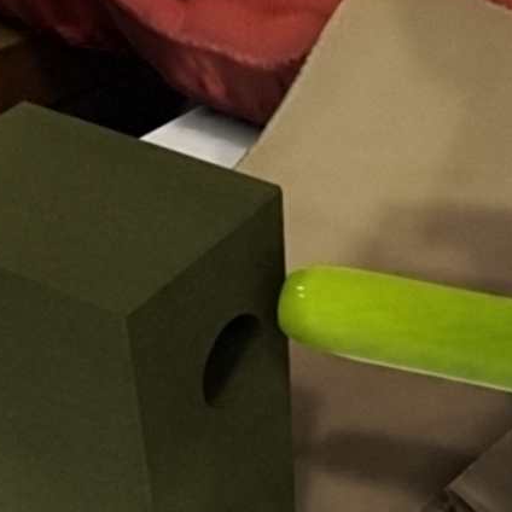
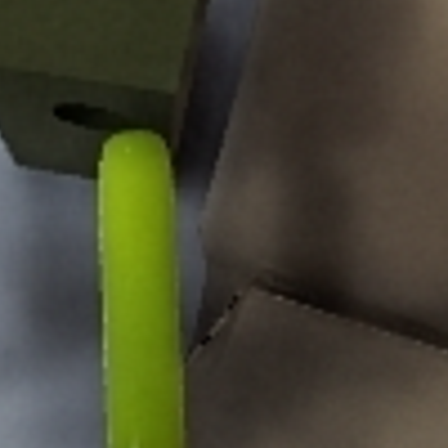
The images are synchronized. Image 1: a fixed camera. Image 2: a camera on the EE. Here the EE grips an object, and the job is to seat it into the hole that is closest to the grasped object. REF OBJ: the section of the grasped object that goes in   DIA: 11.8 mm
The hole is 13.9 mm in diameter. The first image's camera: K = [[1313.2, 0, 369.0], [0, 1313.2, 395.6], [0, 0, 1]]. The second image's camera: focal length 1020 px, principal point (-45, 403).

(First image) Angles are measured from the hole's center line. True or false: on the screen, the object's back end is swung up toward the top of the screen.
True

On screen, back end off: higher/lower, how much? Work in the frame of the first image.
Higher, 9°

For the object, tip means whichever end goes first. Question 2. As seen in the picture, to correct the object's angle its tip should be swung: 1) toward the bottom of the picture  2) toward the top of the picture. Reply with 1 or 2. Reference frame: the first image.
2

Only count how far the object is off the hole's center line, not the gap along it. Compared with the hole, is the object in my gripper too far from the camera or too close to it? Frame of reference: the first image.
It's too far from the camera.

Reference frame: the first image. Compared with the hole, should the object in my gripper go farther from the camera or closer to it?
It should go closer to the camera.

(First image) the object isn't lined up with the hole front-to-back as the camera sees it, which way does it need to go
forward, toward the camera

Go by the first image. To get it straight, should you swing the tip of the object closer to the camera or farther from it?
farther

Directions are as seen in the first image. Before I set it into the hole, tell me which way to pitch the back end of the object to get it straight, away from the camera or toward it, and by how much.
Toward the camera by 11°

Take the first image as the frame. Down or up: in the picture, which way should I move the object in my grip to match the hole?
down
